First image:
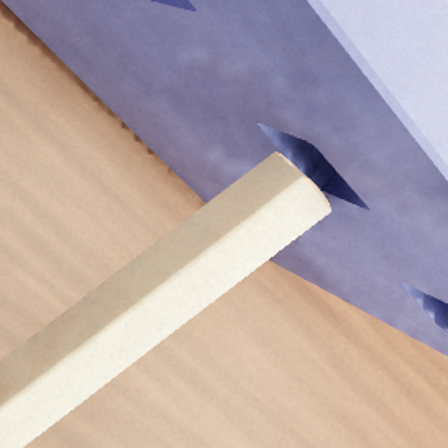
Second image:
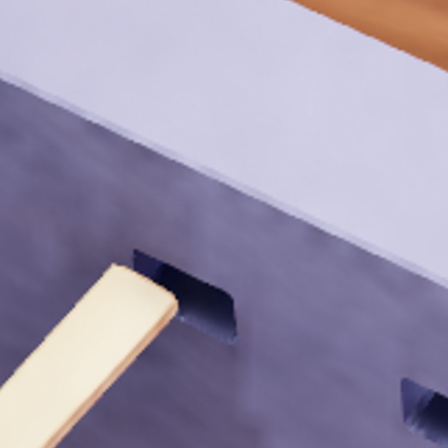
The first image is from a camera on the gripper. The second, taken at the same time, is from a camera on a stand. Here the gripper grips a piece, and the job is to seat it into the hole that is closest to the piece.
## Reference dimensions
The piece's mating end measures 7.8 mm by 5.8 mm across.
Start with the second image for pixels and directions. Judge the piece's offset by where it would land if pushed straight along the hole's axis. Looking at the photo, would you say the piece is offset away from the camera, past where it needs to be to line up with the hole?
No
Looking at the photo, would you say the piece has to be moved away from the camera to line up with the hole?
Yes
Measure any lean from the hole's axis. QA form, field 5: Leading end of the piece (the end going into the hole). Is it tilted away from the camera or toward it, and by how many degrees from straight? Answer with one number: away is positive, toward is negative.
-11°
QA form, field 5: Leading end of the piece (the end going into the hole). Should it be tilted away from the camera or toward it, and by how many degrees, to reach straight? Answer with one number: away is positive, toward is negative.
11°
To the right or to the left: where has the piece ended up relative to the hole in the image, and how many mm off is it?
To the left, 4 mm
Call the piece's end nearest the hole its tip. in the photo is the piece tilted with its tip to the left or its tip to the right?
right
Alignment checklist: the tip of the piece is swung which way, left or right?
right
